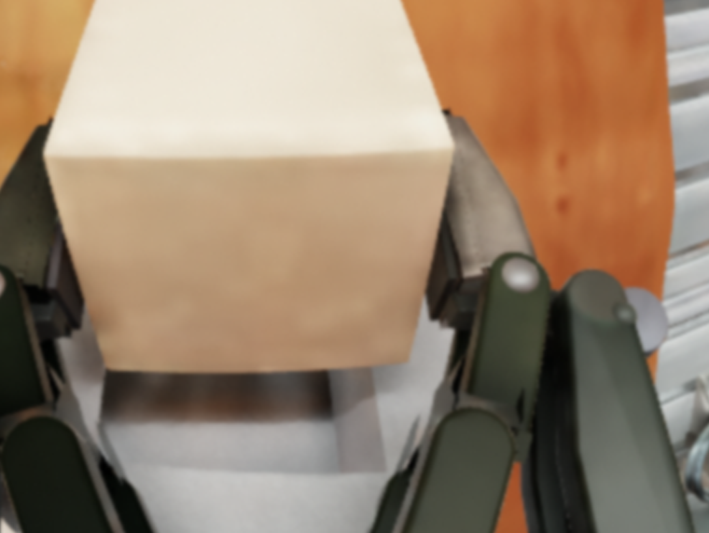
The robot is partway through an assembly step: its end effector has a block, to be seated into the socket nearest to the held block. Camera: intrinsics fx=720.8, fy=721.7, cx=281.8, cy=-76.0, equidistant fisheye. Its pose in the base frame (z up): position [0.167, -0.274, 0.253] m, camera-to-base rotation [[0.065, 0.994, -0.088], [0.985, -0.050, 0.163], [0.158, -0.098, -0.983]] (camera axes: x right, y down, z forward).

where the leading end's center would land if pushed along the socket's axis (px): [239, 296]
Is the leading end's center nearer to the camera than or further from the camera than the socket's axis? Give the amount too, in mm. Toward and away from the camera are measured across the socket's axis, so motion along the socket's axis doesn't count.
12 mm further
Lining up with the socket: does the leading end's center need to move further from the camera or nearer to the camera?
nearer
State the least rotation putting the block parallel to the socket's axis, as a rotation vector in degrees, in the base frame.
[-6, 5, -10]
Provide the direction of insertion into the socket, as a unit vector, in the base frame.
[0.82, -0.19, -0.55]
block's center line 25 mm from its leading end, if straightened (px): [279, 179]
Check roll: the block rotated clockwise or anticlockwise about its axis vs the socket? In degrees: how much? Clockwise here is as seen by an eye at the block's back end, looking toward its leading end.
1° clockwise
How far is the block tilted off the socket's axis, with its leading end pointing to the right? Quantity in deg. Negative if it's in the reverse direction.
13
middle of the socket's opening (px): [241, 342]
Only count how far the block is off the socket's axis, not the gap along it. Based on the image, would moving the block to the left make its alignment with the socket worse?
Yes
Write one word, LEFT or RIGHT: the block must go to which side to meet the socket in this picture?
RIGHT
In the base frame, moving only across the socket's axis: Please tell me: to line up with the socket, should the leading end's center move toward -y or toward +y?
-y
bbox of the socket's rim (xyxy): [94, 218, 387, 472]
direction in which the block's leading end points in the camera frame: [0.00, 0.91, 0.41]
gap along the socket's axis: 18 mm
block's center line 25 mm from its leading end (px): [251, 173]
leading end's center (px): [254, 252]
